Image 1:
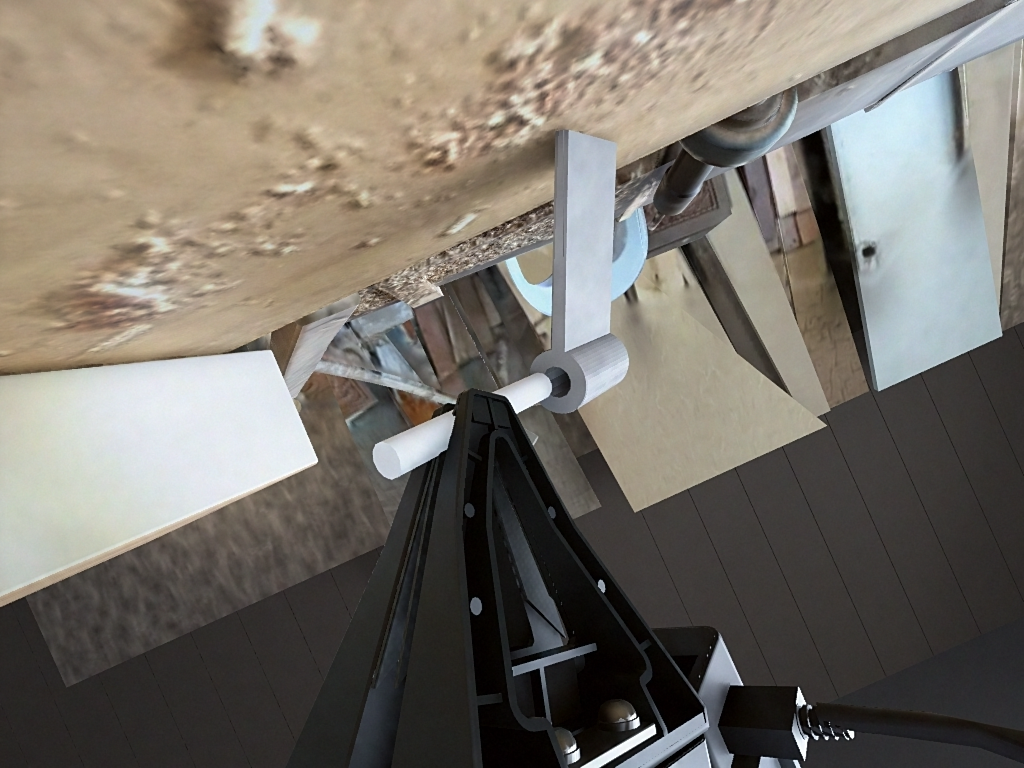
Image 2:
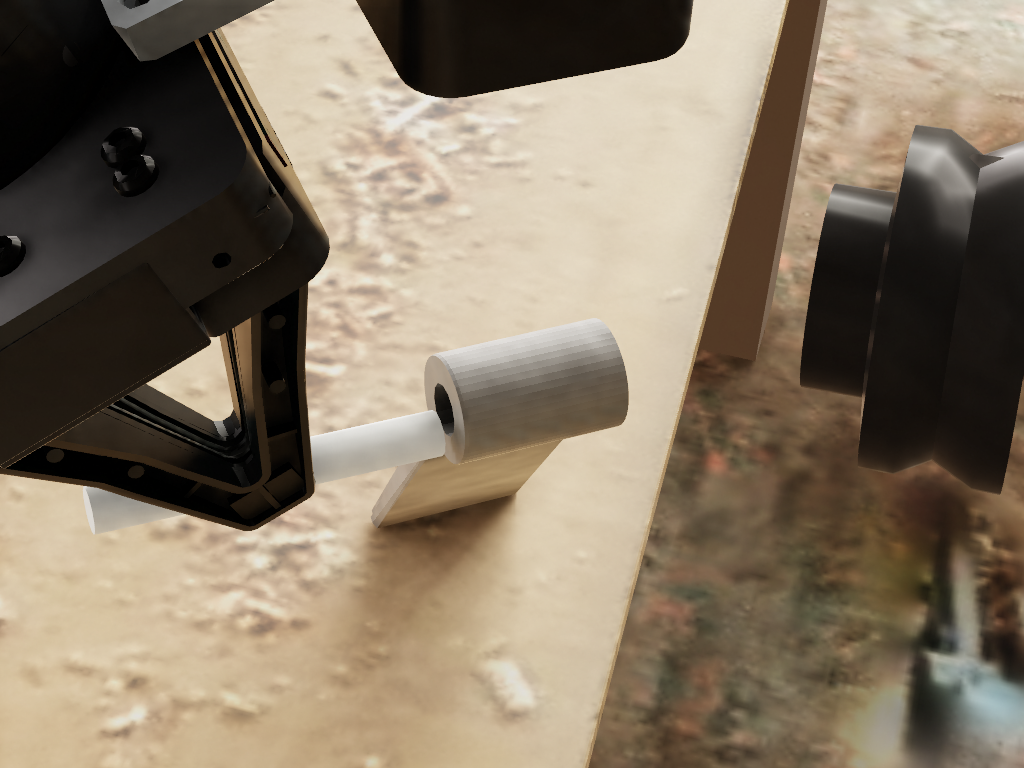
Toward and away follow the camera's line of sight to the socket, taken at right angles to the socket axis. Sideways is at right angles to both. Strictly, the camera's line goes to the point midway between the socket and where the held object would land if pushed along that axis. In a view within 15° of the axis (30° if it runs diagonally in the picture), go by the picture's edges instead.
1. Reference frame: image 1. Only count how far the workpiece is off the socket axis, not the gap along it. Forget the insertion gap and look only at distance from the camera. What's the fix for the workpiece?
Move it toward the camera.
